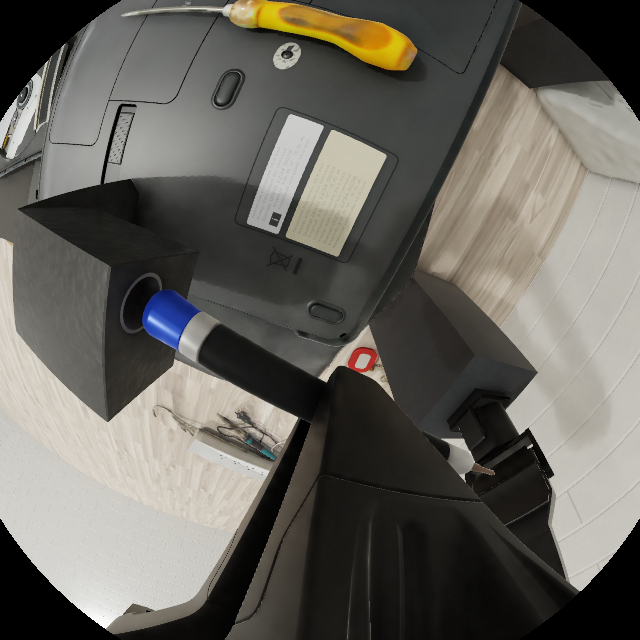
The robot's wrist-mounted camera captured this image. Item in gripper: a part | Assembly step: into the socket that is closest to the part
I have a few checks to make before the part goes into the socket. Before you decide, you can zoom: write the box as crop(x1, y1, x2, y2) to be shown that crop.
crop(50, 200, 320, 470)
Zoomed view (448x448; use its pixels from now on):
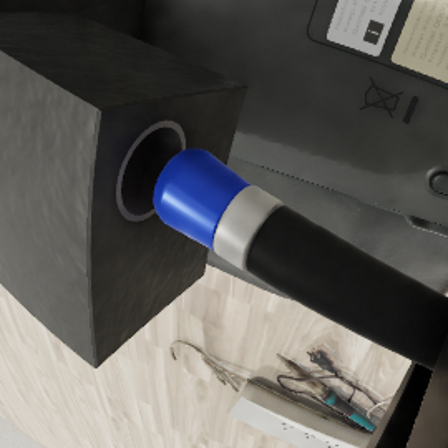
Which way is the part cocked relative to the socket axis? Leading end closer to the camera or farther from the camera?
closer
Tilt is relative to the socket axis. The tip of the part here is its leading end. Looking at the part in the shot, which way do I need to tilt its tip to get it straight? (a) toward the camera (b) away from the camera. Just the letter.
b
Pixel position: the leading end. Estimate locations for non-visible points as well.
[174, 179]
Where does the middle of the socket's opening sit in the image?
[153, 171]
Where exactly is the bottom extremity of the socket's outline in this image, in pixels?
[133, 214]
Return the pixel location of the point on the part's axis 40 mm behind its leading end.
[417, 322]
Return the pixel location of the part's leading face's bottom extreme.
[155, 213]
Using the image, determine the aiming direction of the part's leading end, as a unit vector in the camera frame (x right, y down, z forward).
[-0.87, -0.48, -0.09]
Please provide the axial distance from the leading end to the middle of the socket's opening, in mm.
4.4 mm
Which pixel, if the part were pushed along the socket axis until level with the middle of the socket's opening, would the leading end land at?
[153, 167]
